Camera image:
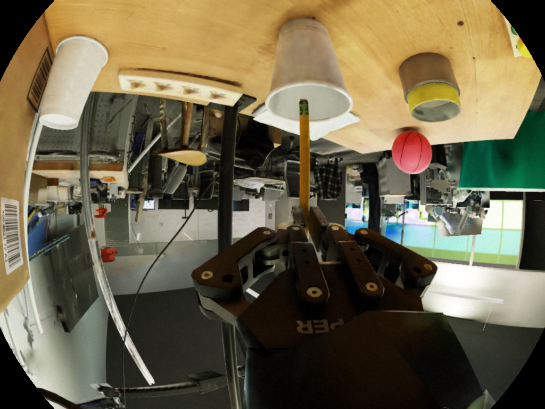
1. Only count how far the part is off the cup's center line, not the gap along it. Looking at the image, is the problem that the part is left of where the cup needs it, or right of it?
It's left of it.
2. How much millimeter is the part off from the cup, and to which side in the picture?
5.0 mm to the left
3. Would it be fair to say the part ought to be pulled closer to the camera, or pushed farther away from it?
pushed
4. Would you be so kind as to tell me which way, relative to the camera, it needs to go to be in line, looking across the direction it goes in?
Away from the camera
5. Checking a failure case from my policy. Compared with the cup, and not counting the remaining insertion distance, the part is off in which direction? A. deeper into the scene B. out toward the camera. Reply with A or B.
B
